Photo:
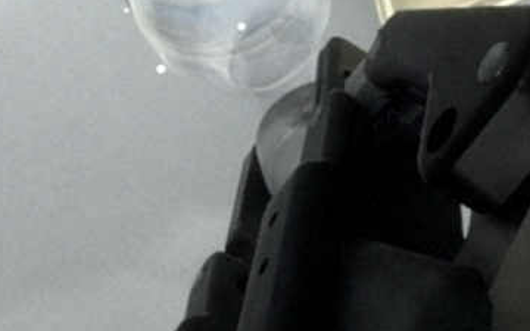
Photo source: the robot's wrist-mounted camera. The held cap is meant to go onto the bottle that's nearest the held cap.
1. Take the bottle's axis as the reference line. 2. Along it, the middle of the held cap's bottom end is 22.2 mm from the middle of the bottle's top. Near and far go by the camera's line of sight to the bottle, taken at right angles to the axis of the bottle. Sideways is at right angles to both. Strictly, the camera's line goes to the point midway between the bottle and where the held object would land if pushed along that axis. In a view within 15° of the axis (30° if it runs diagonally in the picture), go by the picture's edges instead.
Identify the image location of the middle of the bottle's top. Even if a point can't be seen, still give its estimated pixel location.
[285, 78]
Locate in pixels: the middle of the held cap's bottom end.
[317, 130]
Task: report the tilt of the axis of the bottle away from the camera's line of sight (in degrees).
40
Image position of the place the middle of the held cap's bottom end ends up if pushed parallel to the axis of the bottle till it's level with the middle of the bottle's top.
[285, 77]
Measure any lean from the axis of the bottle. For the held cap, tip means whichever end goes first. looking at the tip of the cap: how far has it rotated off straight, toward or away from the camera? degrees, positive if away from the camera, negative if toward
+3°
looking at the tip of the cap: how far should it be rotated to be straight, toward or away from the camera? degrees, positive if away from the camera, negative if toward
-3°
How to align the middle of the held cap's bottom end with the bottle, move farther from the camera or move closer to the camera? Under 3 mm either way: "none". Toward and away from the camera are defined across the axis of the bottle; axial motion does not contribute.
none
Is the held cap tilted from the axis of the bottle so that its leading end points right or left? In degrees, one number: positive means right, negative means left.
6
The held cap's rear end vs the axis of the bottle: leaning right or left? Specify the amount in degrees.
6 deg left
